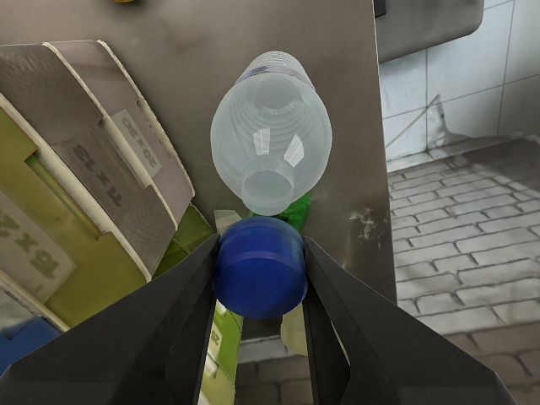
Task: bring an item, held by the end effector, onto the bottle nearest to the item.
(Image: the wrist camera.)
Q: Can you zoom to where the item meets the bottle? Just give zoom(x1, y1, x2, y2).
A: zoom(160, 110, 380, 330)
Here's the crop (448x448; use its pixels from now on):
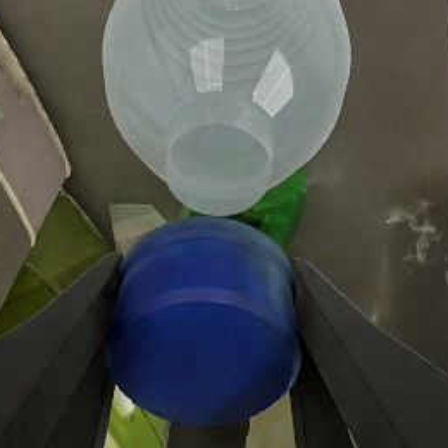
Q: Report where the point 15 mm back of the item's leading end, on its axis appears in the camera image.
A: (203, 346)
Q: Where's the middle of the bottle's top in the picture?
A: (217, 172)
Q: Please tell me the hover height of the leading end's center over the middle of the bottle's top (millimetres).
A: 33.2 mm
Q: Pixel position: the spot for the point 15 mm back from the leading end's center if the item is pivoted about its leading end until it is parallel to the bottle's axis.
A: (202, 348)
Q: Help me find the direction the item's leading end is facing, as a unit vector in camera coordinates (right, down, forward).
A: [0.01, -0.51, 0.86]
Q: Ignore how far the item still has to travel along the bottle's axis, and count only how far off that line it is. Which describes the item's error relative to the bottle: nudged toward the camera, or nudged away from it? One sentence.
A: It's nudged away from the camera.
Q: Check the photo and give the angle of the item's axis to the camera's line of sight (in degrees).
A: 41°
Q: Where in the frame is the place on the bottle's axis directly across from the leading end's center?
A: (211, 261)
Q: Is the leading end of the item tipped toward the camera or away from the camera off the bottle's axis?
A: Away
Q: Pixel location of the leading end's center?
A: (206, 289)
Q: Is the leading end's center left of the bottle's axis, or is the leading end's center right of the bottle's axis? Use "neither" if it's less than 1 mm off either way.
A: neither
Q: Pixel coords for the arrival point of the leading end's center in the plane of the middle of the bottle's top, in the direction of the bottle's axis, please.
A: (214, 198)
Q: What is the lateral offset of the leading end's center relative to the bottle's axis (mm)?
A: 7.6 mm
